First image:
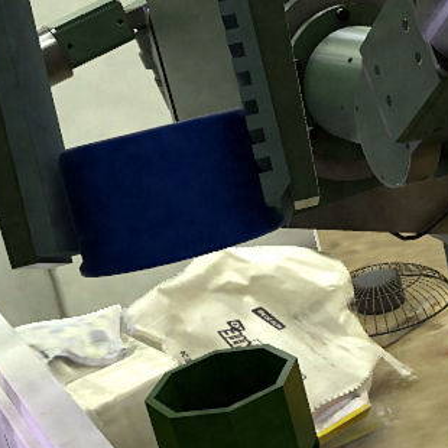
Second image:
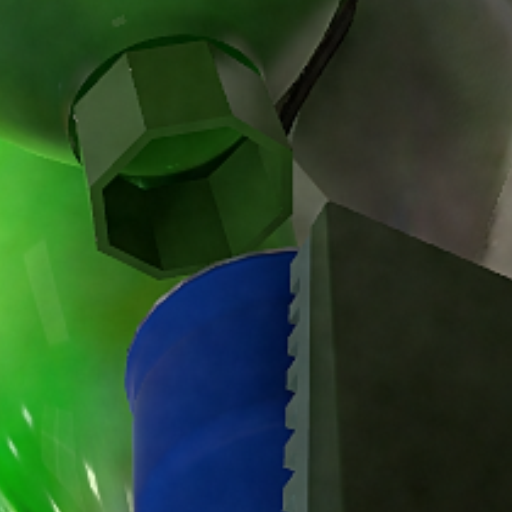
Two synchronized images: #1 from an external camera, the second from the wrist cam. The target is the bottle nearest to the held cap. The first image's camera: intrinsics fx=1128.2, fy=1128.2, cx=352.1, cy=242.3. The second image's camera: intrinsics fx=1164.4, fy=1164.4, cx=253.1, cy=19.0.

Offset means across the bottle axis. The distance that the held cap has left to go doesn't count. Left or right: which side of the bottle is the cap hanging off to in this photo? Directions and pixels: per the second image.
right
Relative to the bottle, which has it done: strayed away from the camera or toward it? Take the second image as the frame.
away
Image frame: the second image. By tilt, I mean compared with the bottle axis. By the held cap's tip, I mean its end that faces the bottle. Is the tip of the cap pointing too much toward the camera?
No
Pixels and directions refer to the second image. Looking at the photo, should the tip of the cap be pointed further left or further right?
It should be pointed further left.
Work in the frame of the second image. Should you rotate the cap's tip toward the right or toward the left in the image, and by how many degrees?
Toward the left, 8°
